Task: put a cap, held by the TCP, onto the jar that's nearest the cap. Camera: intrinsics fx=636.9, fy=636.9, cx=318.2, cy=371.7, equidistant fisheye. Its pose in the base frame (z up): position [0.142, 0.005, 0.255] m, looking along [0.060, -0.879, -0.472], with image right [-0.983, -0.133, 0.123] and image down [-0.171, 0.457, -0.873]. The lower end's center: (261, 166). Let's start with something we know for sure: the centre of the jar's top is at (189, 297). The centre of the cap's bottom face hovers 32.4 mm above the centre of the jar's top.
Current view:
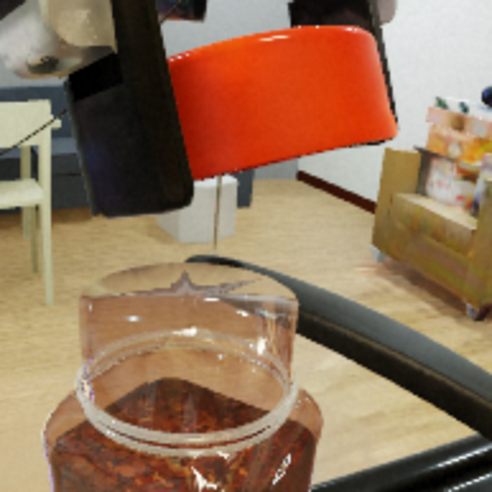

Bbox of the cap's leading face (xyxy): [125, 136, 398, 202]
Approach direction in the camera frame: [-0.12, 0.87, 0.47]
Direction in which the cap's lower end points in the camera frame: [0.22, 0.92, 0.32]
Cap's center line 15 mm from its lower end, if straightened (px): (269, 92)
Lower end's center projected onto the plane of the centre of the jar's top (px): (248, 312)
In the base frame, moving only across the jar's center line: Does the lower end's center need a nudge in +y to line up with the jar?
No
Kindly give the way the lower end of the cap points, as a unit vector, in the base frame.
[-0.35, 0.11, -0.93]
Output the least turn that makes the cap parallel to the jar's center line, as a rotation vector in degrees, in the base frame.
[-6, -21, 0]
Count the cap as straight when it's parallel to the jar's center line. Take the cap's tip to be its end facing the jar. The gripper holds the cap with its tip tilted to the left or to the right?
The tip is tilted to the right.
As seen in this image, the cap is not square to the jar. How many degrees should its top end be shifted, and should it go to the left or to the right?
18 degrees, to the right
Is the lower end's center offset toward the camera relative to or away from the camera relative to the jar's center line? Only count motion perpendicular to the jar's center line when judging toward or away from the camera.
Toward
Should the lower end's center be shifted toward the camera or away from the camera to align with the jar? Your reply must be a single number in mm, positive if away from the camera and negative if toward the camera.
7.0
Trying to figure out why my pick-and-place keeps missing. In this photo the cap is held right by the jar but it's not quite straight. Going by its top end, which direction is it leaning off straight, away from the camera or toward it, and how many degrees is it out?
Away from the camera, 12°
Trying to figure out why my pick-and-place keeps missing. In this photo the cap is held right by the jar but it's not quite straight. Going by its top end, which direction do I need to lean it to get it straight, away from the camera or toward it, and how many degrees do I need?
Toward the camera, 12°
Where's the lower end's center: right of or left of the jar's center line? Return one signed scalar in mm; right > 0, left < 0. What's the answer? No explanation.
13.3
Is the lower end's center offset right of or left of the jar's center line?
Right
